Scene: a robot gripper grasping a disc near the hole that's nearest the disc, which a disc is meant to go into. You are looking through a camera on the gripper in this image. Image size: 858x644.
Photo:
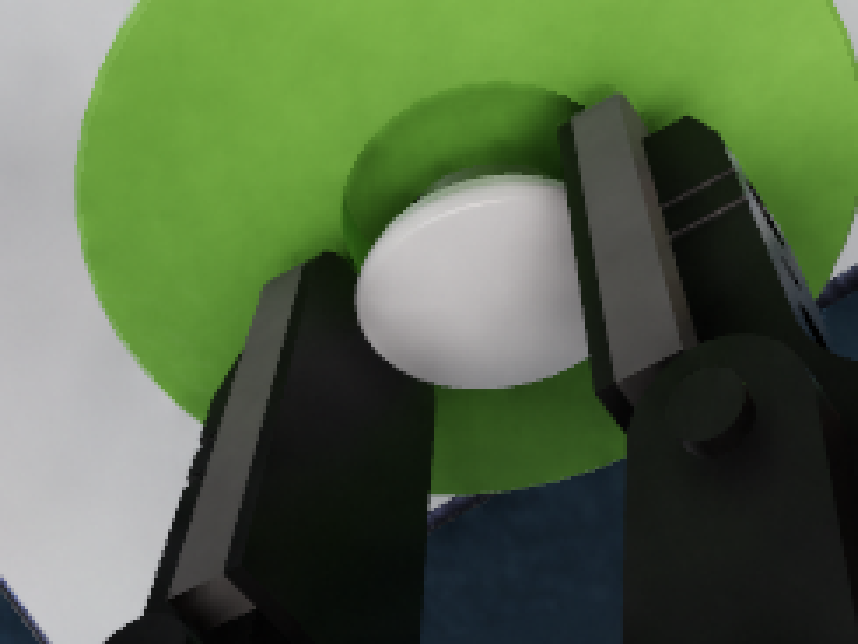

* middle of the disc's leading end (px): (490, 230)
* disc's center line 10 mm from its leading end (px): (502, 307)
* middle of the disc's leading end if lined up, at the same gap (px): (492, 230)
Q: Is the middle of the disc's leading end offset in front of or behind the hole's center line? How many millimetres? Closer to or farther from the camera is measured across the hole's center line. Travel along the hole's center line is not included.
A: in front, 0.1 mm
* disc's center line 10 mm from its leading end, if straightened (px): (502, 295)
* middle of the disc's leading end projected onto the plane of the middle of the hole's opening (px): (486, 208)
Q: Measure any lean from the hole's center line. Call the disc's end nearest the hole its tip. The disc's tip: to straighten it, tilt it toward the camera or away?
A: Away, by 9°.
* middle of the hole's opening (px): (488, 209)
